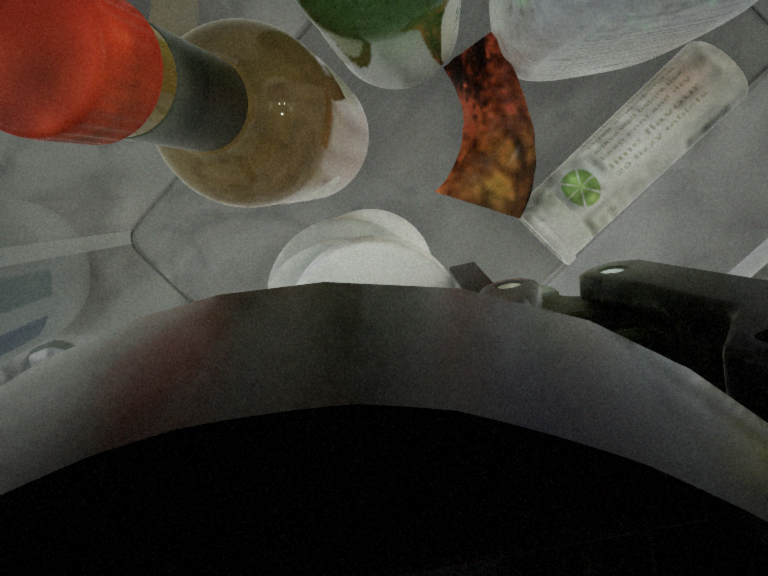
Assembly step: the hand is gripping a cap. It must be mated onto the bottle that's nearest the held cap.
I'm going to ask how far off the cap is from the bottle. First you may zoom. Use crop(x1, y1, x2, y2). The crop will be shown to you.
crop(120, 130, 490, 500)
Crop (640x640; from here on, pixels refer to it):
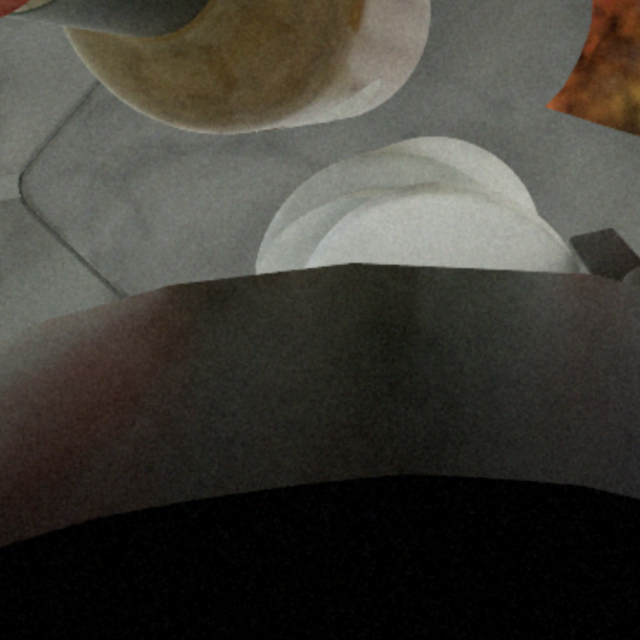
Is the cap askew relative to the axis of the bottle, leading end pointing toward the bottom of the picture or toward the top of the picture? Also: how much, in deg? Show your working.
Leading end at (442, 329)
10 mm back along its center line: (441, 345)
If it were straight, that would be at (434, 344)
The difference has a component of 1.4 px toward the bottom of the picture
At about 6.58 px/mm, that's 1.4 / 6.58 = 0.2 mm
Its rear end leans asin(0.2 / 10) = 1° that way, so its leading end points toward the top of the picture
=> 1° up
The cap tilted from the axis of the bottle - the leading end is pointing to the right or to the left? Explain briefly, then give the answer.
Leading end at (442, 329)
10 mm back along its center line: (441, 345)
If it were straight, that would be at (434, 344)
The difference has a component of 6.8 px to the right
At about 6.7 px/mm, that's 6.8 / 6.7 = 1.0 mm
Its rear end leans asin(1.0 / 10) = 6° that way, so its leading end points to the left
=> Left
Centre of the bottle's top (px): (369, 321)
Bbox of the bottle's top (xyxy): [247, 197, 494, 442]
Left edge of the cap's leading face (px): (293, 330)
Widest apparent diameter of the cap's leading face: 299 px
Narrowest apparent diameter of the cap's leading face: 287 px
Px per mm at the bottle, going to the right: 6.1
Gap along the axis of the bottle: 3.8 mm
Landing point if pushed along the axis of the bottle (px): (445, 324)
